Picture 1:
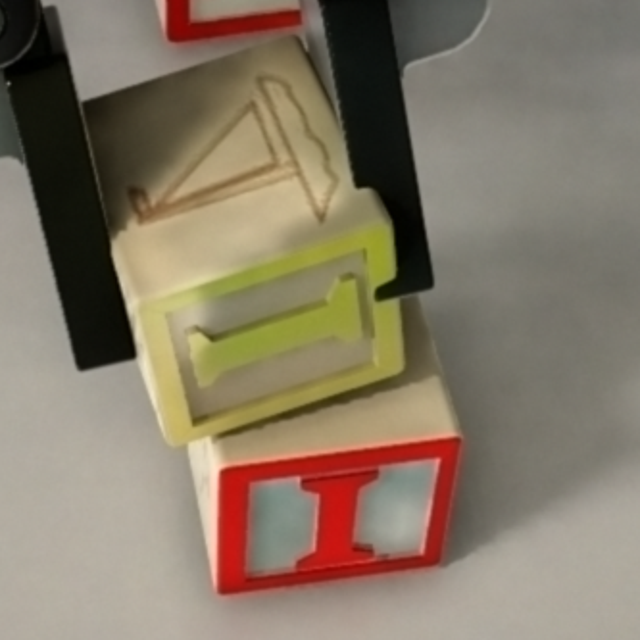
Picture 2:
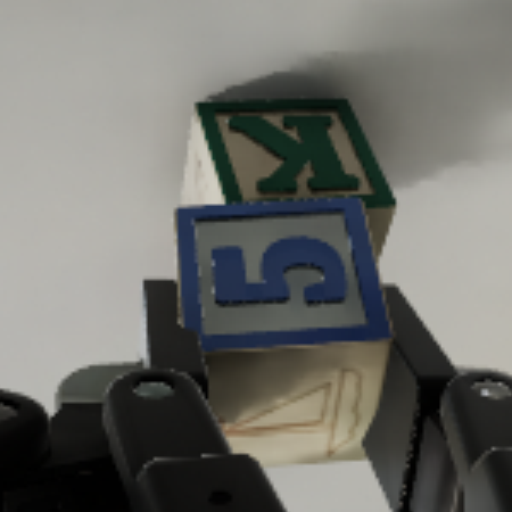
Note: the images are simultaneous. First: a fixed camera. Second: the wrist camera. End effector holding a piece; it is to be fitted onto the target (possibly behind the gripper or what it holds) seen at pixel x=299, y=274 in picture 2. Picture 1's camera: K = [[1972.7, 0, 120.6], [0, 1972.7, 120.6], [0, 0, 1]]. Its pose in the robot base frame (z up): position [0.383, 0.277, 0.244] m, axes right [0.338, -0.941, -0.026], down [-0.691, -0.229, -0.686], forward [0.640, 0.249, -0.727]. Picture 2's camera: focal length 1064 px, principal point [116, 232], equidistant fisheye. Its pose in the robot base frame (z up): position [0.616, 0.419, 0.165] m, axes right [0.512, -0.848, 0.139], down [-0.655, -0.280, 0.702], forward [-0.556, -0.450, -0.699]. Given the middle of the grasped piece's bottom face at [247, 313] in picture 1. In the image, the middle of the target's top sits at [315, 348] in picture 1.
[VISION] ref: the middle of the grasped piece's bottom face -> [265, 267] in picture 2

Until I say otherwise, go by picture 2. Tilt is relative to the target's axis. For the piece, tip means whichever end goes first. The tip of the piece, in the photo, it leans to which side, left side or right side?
right

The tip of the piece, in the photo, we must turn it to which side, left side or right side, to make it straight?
left

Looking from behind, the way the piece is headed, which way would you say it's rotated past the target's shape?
Counterclockwise.

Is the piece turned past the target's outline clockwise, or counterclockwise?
counterclockwise

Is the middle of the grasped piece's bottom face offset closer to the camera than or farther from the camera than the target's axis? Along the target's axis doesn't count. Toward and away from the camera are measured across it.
Closer

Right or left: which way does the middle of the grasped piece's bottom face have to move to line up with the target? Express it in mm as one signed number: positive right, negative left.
5.1

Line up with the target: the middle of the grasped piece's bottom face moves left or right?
Right

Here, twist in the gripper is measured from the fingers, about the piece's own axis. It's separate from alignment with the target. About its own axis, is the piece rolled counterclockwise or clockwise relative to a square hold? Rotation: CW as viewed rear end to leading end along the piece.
Counterclockwise

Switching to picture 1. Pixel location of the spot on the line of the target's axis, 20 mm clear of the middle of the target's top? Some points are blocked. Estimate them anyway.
[323, 244]

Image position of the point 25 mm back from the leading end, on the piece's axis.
[223, 184]

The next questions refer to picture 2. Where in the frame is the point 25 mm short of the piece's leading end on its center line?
[281, 389]

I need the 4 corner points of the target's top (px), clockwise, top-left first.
[228, 214], [400, 204], [360, 326], [205, 338]

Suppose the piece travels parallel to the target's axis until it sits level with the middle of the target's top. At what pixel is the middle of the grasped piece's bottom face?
[262, 257]

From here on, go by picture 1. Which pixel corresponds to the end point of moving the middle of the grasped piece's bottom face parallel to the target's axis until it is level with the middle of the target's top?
[247, 324]
